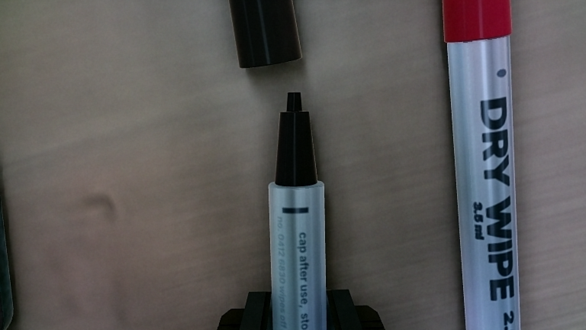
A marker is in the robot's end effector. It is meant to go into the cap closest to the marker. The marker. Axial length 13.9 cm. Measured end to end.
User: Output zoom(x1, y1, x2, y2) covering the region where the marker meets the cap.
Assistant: zoom(190, 0, 400, 210)
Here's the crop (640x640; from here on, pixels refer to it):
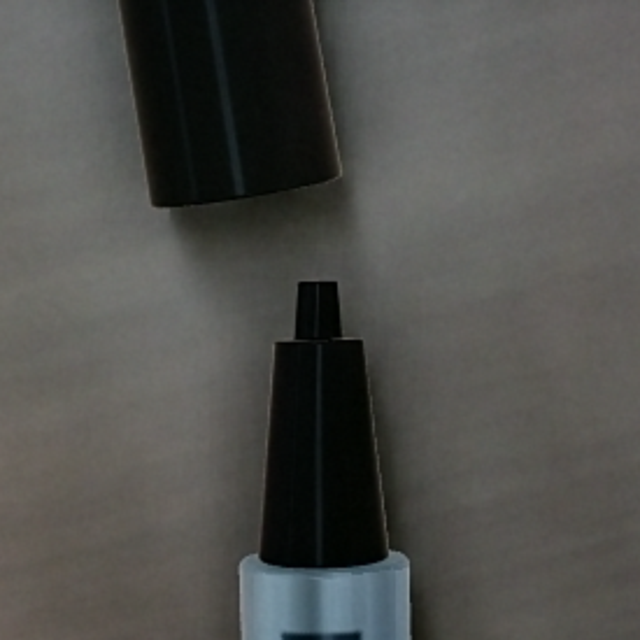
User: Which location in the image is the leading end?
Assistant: (317, 281)
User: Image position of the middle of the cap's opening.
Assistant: (246, 192)
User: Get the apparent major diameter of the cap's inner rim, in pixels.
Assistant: 166 px
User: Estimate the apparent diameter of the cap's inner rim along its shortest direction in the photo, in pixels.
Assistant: 9 px
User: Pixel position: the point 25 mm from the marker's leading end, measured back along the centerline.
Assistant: (324, 560)
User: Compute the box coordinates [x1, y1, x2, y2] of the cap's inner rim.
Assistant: [164, 178, 329, 206]
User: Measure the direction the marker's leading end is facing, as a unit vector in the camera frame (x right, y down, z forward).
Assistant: [-0.02, -0.99, -0.13]
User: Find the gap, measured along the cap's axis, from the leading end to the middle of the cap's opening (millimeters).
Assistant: 9 mm
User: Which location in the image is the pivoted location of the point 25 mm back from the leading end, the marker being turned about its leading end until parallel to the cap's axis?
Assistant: (359, 549)
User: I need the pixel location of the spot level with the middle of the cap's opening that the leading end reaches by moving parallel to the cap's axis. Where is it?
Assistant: (301, 181)
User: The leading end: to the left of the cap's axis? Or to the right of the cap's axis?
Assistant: right
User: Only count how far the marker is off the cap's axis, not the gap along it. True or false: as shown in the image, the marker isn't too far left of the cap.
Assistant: True
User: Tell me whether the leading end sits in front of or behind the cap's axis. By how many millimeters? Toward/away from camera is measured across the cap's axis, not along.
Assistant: Hard to tell from this view: probably between 9 mm in front and 6 mm behind. I'd look again from closer, or from another side.
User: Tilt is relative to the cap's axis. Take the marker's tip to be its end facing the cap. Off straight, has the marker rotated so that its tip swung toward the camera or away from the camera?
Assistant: Away from the camera
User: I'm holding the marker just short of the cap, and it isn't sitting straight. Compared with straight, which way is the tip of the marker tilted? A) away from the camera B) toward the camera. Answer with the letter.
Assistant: A
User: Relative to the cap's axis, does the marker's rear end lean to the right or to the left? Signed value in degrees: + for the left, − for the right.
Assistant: 7.8
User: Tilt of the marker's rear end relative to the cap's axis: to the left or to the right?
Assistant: left
